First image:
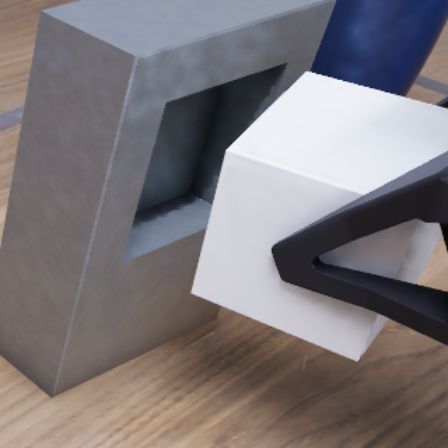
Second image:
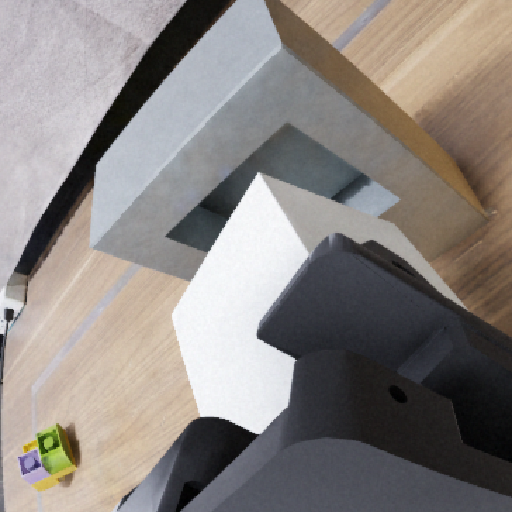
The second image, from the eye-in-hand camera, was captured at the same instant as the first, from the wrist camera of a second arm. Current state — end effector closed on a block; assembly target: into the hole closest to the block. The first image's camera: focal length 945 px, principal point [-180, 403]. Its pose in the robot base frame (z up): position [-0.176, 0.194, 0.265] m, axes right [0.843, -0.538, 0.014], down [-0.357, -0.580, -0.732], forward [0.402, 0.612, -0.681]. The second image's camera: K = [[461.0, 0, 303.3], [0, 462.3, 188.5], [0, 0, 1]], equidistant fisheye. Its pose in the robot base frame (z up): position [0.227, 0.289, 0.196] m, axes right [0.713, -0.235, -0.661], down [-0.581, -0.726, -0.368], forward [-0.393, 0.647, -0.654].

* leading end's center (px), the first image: [246, 185]
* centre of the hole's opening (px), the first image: [202, 165]
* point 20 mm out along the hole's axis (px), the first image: [242, 187]
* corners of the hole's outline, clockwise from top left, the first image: [166, 102], [287, 62], [232, 217], [121, 263]
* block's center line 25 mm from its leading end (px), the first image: [311, 206]
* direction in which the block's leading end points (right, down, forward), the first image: [-0.74, -0.44, 0.51]
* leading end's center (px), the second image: [286, 269]
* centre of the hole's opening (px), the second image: [287, 217]
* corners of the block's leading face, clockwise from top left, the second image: [258, 171], [394, 223], [306, 334], [170, 314]
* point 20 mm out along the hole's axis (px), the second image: [298, 258]
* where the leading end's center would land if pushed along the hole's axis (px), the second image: [274, 219]
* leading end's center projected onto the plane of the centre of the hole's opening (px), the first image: [199, 159]
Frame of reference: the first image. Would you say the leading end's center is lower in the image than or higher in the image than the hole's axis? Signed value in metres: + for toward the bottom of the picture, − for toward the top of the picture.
-0.0015
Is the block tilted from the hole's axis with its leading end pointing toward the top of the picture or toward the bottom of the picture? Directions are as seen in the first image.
down
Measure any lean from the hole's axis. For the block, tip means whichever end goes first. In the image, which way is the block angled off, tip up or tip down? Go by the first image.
Tip down
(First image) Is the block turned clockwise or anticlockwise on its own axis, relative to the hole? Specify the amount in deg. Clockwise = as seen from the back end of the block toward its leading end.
anticlockwise, 8°
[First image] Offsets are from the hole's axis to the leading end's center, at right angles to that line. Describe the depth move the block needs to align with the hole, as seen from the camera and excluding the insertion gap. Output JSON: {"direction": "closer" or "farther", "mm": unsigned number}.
{"direction": "farther", "mm": 5.1}
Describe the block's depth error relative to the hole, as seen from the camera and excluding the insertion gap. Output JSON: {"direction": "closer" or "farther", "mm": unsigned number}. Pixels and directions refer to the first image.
{"direction": "closer", "mm": 5.1}
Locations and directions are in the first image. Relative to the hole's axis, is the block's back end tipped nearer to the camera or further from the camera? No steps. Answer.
further
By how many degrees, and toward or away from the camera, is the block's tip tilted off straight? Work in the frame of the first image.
12 degrees, toward the camera.
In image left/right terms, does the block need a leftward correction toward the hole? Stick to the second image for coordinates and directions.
No
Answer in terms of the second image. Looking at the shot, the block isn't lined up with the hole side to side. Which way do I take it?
Right
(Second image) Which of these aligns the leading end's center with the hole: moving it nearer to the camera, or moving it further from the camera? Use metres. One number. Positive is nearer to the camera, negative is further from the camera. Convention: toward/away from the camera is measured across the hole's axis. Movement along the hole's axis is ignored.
-0.0010
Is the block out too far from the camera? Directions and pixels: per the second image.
No
